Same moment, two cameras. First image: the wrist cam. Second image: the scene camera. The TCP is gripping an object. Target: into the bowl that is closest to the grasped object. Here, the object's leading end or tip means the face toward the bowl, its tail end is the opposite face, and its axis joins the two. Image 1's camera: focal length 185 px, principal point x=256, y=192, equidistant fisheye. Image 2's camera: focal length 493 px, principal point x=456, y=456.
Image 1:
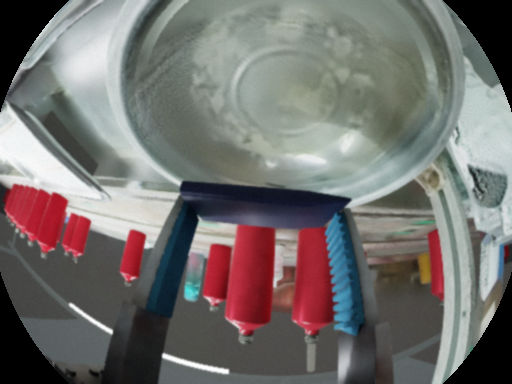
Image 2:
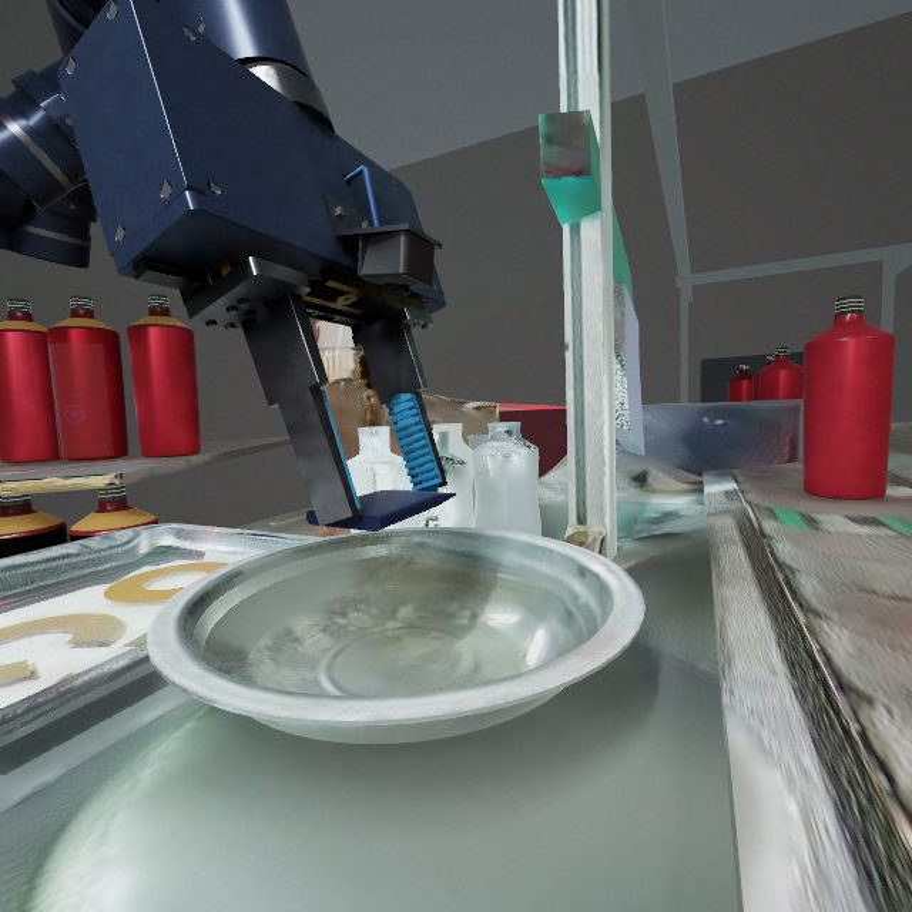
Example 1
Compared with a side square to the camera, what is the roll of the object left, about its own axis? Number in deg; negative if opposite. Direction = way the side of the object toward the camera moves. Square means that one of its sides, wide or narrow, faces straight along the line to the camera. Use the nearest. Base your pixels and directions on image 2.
35
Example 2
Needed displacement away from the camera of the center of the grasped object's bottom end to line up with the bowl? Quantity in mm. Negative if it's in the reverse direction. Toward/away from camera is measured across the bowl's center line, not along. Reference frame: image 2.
10.2
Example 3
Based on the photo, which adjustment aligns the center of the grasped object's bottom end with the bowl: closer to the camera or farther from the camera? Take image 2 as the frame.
Farther
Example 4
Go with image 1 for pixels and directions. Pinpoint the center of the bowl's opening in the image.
x=287, y=147
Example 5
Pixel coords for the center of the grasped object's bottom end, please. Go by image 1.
x=257, y=203
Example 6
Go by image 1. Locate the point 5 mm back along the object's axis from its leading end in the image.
x=256, y=214
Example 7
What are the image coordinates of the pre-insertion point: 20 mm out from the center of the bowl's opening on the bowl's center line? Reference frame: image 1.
x=288, y=177
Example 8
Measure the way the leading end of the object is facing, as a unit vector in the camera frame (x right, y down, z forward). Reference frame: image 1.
[0.10, -0.89, 0.44]
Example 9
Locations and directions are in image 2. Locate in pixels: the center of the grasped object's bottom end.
x=384, y=512
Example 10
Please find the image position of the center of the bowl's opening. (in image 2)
x=409, y=583
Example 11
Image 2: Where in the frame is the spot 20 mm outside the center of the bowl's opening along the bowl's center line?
x=407, y=541
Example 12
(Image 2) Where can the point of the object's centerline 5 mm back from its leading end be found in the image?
x=384, y=501
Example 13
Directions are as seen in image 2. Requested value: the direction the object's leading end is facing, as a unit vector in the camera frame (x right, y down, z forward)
[0.03, 0.99, 0.10]
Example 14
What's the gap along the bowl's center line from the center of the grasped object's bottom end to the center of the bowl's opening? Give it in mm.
36.0 mm
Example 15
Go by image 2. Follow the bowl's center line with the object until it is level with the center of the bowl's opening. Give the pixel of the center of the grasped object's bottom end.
x=388, y=592
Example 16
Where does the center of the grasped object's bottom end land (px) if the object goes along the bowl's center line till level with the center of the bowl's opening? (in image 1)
x=263, y=142
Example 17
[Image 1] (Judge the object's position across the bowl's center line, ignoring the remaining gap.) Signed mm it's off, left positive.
13.6 mm
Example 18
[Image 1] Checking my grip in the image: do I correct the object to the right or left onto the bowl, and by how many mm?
Right, 13.6 mm
